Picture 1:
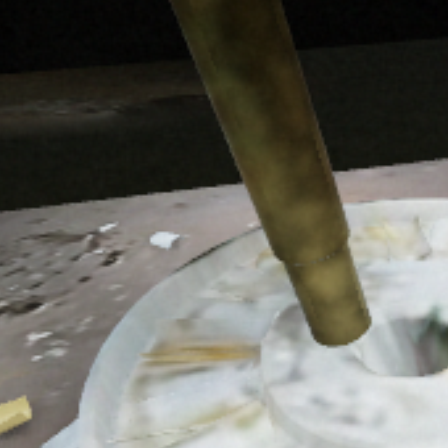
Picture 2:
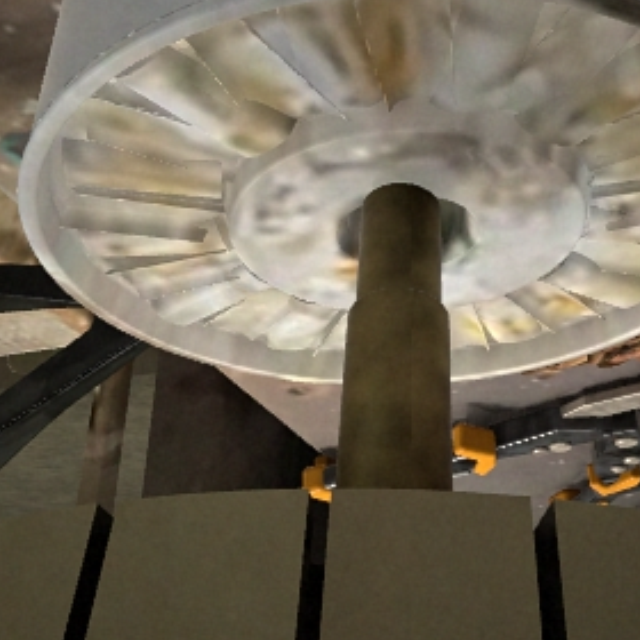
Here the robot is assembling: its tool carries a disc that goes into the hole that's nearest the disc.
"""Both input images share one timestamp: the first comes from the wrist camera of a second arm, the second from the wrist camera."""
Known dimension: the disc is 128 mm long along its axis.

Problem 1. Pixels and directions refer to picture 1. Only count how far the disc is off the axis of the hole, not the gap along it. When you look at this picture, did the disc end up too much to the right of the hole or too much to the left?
left
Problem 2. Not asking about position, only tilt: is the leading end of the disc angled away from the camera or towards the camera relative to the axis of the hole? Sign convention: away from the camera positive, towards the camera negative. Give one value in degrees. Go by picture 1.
+1
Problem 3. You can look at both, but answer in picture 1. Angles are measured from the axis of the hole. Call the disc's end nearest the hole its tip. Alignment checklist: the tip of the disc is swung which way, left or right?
right
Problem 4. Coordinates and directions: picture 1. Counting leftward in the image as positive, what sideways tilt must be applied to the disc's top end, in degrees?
-10°
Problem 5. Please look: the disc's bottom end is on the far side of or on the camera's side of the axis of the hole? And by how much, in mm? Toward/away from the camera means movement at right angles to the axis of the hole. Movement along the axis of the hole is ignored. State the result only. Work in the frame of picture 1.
far side, 1 mm
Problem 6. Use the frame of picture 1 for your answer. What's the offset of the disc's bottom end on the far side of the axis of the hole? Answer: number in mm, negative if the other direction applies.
+1
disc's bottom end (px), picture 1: [342, 327]
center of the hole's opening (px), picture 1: [409, 336]
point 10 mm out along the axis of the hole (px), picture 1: [407, 299]
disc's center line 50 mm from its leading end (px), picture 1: [260, 95]
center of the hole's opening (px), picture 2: [408, 235]
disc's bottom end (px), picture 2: [401, 208]
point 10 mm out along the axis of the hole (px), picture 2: [410, 284]
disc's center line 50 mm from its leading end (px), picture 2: [393, 500]
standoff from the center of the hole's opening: 3 mm
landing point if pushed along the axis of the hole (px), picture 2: [400, 192]
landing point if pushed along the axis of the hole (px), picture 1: [343, 338]
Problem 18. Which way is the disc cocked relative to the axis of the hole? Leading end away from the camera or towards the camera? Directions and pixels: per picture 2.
away
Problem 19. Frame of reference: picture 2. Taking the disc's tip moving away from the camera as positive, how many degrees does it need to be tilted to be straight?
-9°
